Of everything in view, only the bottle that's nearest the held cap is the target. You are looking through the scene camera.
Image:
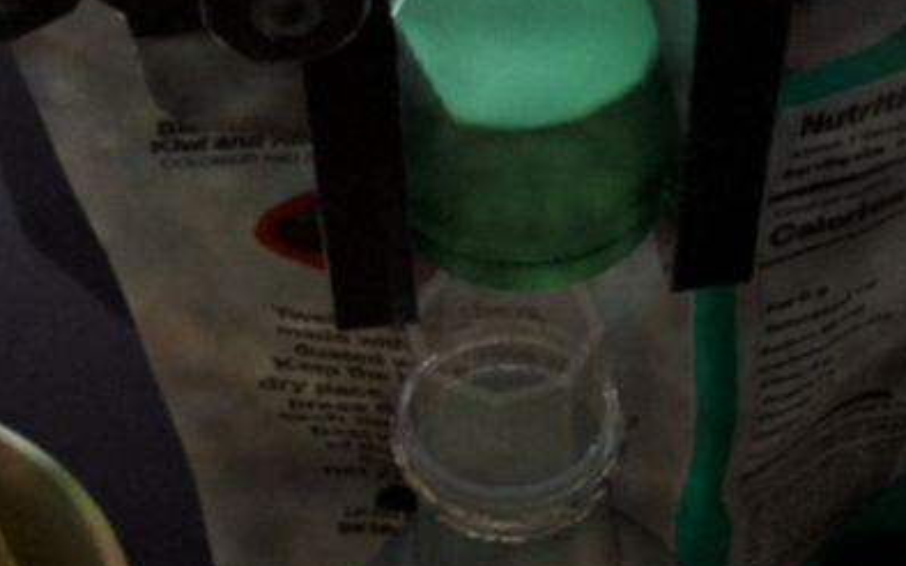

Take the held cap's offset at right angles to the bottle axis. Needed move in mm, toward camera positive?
-7.0 mm

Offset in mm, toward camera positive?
7.0 mm

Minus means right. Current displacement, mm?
-2.8 mm

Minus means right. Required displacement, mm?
2.8 mm
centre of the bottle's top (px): (503, 324)
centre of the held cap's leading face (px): (525, 189)
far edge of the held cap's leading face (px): (520, 94)
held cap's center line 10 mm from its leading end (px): (523, 109)
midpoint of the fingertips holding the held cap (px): (527, 224)
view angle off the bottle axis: 39.0°

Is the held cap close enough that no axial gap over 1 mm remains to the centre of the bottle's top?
no
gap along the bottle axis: 2.80 cm
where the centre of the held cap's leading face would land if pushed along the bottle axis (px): (533, 377)
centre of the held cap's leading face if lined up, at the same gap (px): (493, 135)
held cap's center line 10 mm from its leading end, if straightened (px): (522, 110)
